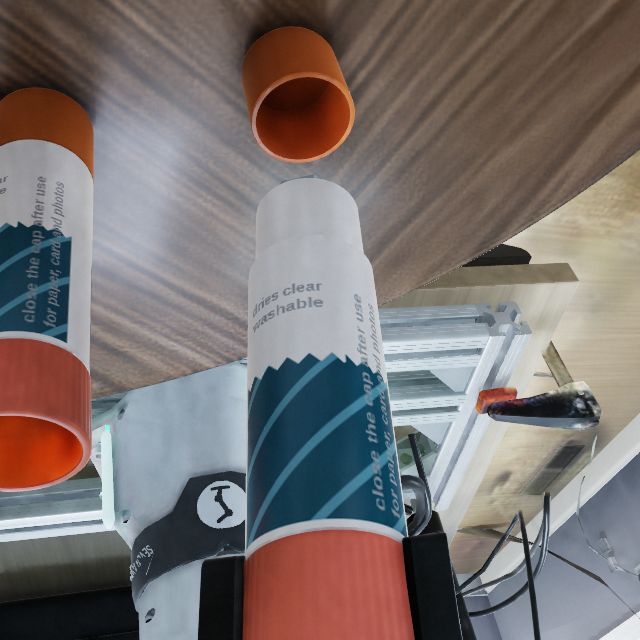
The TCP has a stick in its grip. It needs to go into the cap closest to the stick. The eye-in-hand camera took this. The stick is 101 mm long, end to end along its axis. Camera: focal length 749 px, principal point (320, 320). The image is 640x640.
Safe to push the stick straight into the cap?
Not yet. Swing the stick's back end 8 deg to the right, pivoting on its leading end. Move the stick 4.8 mm to the right and 4.1 mm nearer to the camera. Then guide it straight in.
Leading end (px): (306, 206)
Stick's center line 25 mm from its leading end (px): (311, 286)
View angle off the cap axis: 35 deg
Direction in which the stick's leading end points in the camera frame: [-0.05, -0.76, 0.64]
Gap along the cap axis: 26.7 mm
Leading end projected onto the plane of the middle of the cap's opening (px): (288, 138)
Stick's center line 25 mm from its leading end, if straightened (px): (327, 284)
